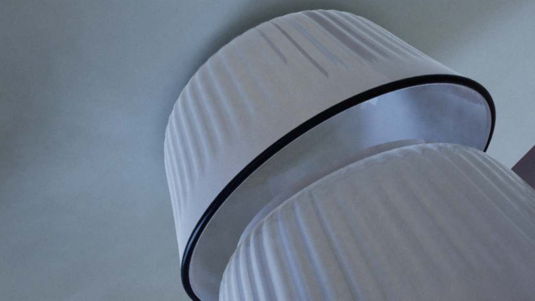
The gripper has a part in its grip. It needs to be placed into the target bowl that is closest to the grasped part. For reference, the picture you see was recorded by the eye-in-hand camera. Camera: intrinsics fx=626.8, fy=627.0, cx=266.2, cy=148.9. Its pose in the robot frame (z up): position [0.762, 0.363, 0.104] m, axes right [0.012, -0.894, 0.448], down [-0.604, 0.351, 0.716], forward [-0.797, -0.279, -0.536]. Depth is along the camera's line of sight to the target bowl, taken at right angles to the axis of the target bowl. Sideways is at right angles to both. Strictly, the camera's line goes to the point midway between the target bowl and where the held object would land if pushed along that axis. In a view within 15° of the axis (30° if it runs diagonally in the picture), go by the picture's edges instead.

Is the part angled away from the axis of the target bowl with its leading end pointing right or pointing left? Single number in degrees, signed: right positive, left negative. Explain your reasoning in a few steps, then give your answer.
Leading end at (346, 214)
20 mm back along its center line: (377, 272)
If it were straight, that would be at (382, 269)
The difference has a component of 6.7 px left
At about 3.51 px/mm, that's 6.7 / 3.51 = 1.9 mm
Its back end leans asin(1.9 / 20) = 5° that way, so its leading end points right
So: +5
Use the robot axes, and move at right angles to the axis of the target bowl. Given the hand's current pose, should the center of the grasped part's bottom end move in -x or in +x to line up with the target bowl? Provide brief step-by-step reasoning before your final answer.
Move right ≈ 0.7 mm, along [0.38, -0.92, 0.00]
Move away from the camera ≈ 10.5 mm, along [-0.92, -0.38, 0.00]
x: 0.7 × 0.38 + 10.5 × -0.92 = -9.4 mm
So: -x
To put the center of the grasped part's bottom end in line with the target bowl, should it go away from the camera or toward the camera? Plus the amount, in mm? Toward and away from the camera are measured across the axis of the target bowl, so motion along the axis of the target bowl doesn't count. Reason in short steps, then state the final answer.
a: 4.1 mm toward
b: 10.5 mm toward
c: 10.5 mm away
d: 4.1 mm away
Leading end at (346, 214), target bowl at (347, 212)
Gap along the axis ≈ 5.2 mm
Pushed straight in, it lands at (337, 201)
Its miss has a component of 13.9 px toward the camera
Scale that way ≈ 1.32 px/mm
Offset = 13.9 / 1.32 = 10.5 mm
So: c
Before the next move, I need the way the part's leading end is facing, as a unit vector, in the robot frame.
[0.05, -0.08, -1.00]
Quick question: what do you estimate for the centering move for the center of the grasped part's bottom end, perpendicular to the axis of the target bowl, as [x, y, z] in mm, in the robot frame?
[-9.4, -4.7, 0.0]
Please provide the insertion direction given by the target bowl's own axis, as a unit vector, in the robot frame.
[0.00, 0.00, -1.00]
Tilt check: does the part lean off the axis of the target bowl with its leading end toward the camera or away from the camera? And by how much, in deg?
toward, 1°
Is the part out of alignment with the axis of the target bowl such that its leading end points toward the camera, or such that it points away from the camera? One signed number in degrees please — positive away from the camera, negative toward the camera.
-1
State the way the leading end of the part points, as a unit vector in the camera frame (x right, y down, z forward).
[-0.37, -0.77, 0.52]
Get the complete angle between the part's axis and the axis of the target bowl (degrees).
6°
